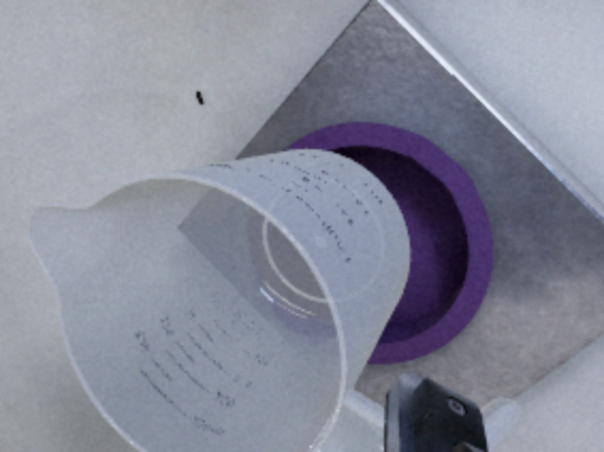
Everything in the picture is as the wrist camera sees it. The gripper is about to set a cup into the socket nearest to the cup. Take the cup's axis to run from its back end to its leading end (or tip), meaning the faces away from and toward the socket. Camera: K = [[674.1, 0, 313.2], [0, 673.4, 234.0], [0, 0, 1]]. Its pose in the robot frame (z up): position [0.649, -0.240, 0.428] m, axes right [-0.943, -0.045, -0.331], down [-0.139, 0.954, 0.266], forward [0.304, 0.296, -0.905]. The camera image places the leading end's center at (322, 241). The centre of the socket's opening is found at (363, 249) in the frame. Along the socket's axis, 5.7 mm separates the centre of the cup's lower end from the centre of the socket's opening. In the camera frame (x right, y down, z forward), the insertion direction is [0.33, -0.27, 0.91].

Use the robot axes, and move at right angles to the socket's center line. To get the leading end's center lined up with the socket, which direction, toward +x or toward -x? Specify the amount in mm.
-x, 13.9 mm
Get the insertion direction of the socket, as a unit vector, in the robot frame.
[0.00, 0.00, -1.00]
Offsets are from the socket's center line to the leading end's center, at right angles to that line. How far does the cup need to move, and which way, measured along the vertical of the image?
3.2 mm toward the bottom
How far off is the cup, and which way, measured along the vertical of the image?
3.2 mm toward the top
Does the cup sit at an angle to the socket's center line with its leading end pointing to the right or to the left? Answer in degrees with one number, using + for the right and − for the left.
4
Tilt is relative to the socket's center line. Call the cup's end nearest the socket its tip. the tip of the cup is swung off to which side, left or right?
right
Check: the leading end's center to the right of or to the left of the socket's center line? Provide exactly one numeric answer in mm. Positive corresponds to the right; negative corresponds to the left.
-13.7
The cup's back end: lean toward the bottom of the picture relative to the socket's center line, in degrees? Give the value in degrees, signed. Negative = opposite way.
1
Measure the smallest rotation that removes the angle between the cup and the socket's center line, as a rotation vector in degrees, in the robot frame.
[1, -4, 0]
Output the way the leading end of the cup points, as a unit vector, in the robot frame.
[-0.07, -0.02, -1.00]
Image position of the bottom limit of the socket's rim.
(361, 344)
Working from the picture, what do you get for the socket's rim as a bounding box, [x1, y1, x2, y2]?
[268, 145, 468, 343]
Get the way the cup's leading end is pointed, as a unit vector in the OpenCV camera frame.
[0.39, -0.27, 0.88]
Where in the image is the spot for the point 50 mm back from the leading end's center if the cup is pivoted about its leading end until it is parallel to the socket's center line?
(266, 288)
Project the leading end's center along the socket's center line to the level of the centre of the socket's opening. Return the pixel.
(327, 236)
